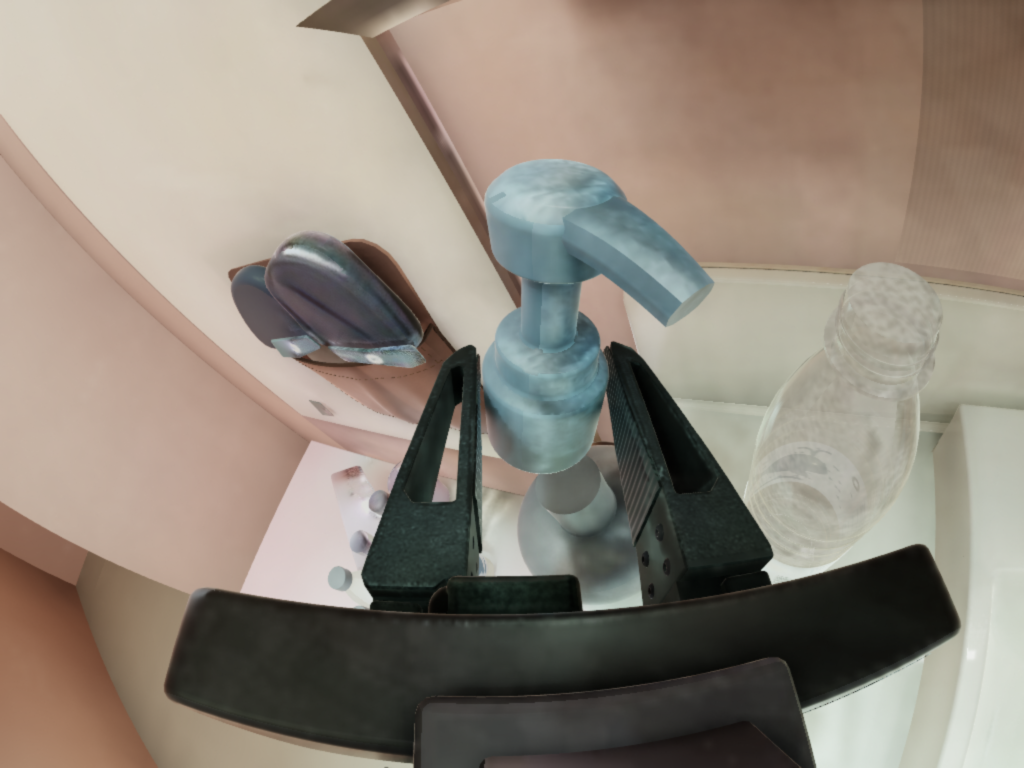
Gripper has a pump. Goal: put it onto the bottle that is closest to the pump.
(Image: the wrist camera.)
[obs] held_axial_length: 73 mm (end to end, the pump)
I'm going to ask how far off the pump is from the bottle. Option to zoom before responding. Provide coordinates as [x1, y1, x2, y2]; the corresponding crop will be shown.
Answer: [190, 0, 700, 510]
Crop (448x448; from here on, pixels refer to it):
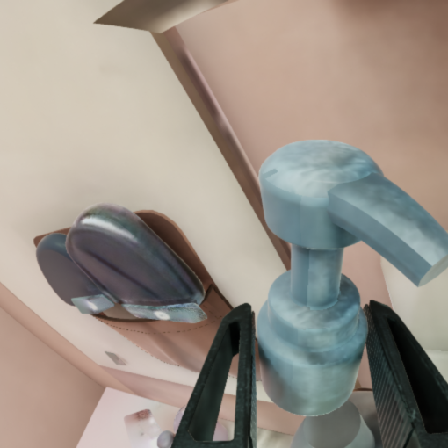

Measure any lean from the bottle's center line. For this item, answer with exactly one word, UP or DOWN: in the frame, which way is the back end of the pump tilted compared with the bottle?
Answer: UP

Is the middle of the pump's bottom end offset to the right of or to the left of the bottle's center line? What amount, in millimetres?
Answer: right, 3.5 mm

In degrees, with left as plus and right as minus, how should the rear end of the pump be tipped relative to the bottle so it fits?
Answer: +21.6°

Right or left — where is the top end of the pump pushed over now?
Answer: It is pushed over to the right.

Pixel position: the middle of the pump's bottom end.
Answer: x=308, y=375

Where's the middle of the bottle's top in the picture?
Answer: x=331, y=423

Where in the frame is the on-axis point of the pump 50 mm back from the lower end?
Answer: x=317, y=247

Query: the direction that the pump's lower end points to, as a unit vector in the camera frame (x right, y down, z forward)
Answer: [0.01, 0.63, 0.77]

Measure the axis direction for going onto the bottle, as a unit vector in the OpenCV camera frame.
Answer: [0.38, 0.55, 0.74]

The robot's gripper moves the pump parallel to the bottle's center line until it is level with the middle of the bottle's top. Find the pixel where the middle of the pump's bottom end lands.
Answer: x=340, y=422

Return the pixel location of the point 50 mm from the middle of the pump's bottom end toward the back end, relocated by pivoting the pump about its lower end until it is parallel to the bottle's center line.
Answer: x=234, y=266
